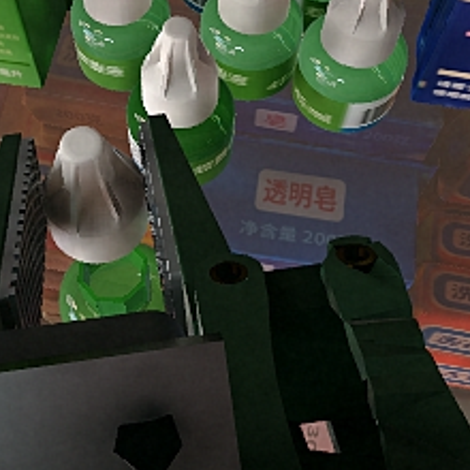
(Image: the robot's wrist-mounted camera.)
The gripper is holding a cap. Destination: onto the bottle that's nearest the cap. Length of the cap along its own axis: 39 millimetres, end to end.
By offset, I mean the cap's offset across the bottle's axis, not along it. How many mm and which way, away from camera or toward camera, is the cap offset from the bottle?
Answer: 5.0 mm away from the camera.

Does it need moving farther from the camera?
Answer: No.

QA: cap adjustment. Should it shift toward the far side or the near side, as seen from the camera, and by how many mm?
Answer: Near side, 5.0 mm
